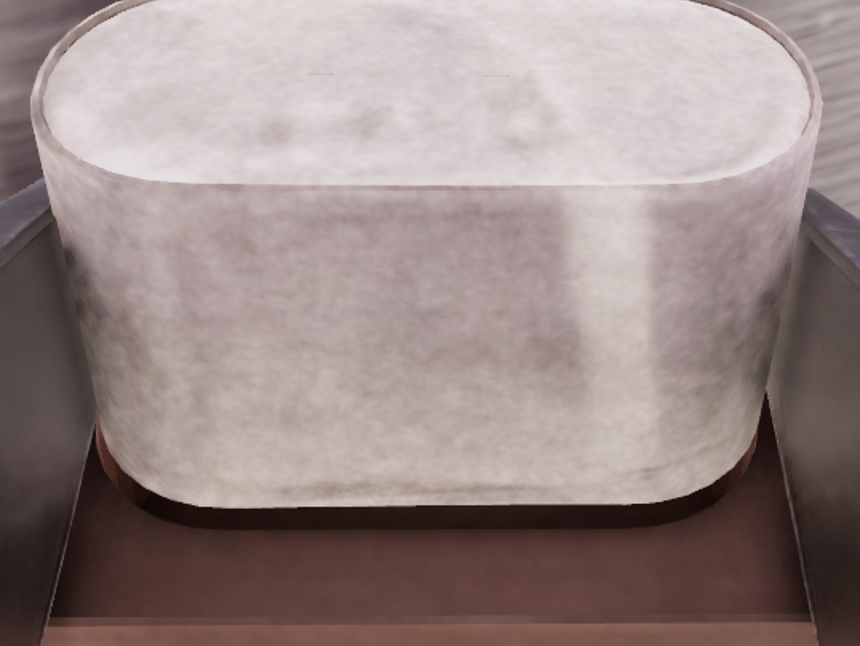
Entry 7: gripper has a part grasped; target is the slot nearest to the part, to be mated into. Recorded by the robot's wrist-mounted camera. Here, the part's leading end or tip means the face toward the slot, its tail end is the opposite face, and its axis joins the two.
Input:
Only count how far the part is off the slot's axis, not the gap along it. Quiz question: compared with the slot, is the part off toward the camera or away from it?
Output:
Toward it
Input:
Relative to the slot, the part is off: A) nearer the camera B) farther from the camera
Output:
A
